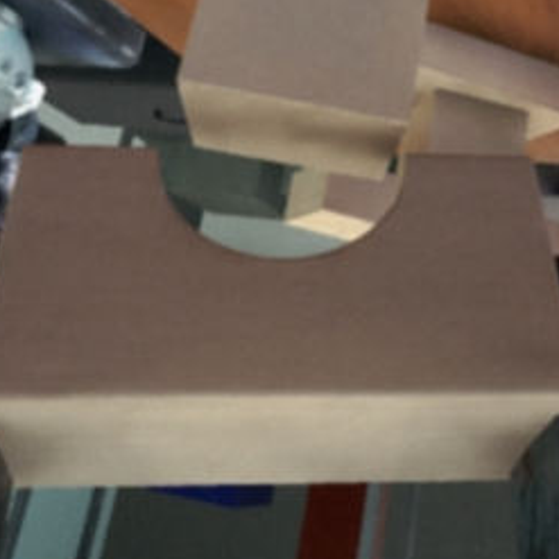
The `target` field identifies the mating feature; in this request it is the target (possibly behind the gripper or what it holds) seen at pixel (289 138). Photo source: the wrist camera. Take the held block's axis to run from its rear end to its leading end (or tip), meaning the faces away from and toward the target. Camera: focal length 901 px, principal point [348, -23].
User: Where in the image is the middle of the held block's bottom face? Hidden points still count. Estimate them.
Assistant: [279, 209]
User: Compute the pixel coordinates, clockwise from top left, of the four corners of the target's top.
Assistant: [172, 80], [413, 126], [383, 184], [190, 147]
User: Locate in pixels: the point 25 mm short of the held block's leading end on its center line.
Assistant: [276, 411]
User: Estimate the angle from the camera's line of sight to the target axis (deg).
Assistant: 74°
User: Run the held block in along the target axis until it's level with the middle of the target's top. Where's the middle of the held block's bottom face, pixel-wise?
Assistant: [293, 138]
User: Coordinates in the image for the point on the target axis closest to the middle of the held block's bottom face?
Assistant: [275, 208]
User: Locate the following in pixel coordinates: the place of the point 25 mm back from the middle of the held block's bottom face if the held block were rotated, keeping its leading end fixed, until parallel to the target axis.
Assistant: [235, 419]
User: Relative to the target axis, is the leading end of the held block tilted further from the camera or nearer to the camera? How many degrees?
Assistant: Further, 18°
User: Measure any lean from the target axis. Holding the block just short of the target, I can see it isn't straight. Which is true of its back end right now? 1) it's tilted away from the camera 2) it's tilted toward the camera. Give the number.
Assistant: 2
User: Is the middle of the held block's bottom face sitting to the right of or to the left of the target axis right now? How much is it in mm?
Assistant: Right, 0.5 mm
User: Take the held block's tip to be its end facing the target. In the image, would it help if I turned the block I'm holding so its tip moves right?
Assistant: Yes
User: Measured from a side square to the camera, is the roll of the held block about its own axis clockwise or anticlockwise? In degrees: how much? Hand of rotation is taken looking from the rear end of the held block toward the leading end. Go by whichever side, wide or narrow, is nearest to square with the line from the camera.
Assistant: Clockwise, 2°
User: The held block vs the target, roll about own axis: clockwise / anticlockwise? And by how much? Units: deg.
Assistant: 0°
